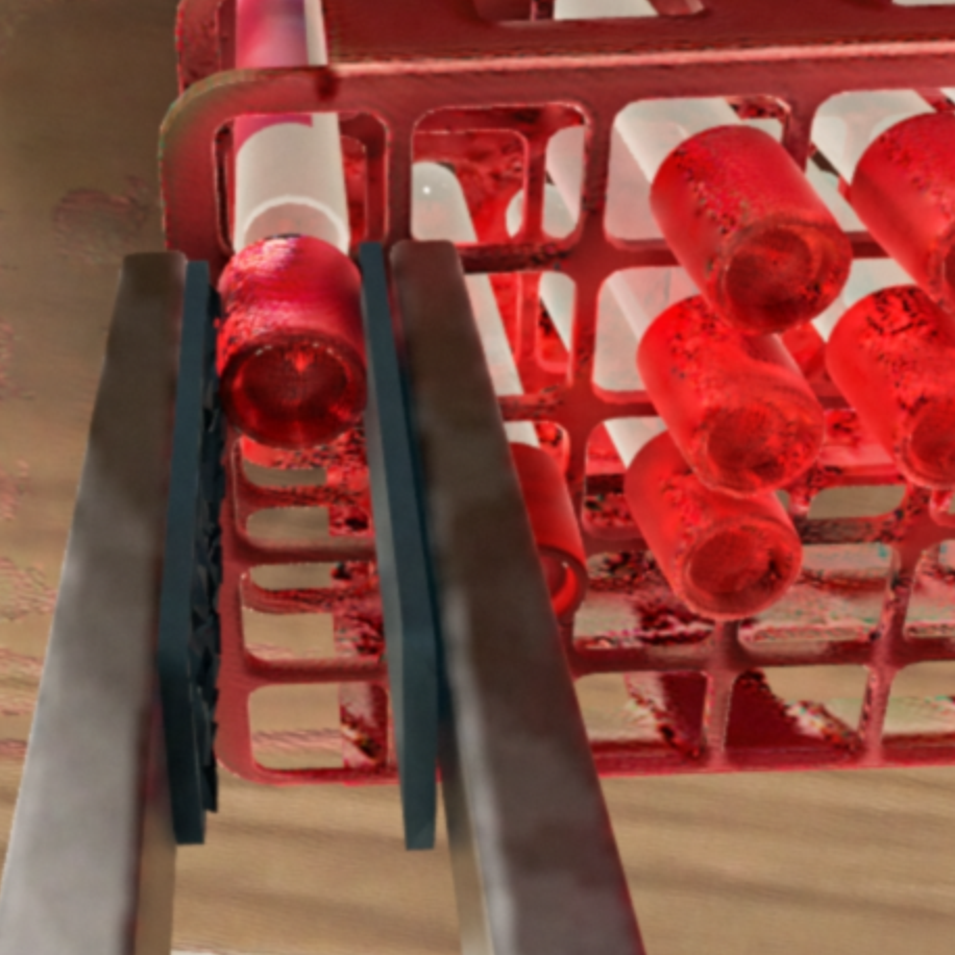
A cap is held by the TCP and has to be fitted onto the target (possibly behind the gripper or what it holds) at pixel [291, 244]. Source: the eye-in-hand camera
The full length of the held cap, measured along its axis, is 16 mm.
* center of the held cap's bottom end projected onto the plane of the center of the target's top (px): (290, 286)
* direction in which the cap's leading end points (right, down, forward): [-0.01, -0.48, 0.88]
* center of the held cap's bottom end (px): (290, 295)
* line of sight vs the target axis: 33°

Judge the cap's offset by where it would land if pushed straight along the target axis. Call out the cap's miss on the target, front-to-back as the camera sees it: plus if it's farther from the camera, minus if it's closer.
+5.0 mm

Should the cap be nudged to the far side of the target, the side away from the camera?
No
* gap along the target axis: 1.5 mm
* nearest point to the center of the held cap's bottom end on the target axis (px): (292, 252)

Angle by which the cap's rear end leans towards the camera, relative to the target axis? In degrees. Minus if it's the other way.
2
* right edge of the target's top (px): (350, 242)

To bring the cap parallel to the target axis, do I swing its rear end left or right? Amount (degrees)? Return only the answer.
0°
